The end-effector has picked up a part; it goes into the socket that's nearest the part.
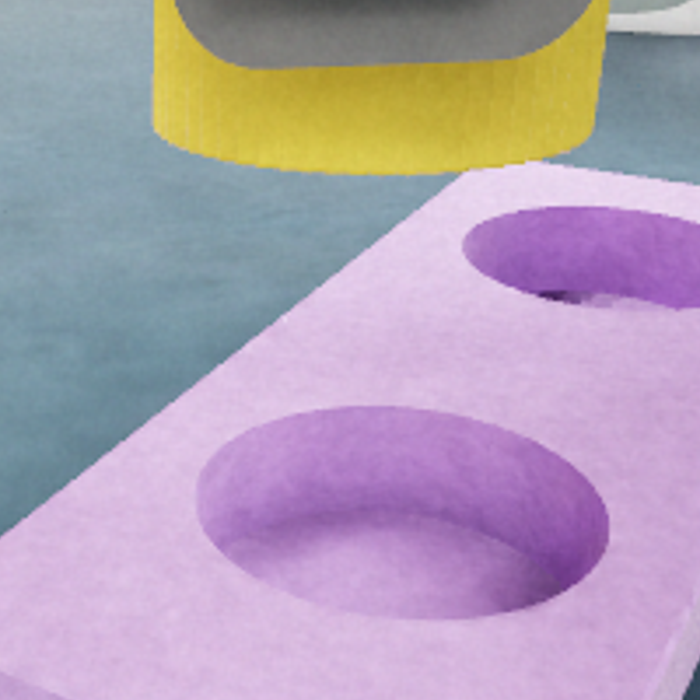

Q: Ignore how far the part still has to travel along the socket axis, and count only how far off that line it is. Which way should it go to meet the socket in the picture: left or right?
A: Right
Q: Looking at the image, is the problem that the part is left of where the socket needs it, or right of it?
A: It's left of it.
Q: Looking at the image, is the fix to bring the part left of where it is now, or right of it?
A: The fix is to bring it right.
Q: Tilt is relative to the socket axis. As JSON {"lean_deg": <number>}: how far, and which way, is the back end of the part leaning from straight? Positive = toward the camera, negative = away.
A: {"lean_deg": -4}
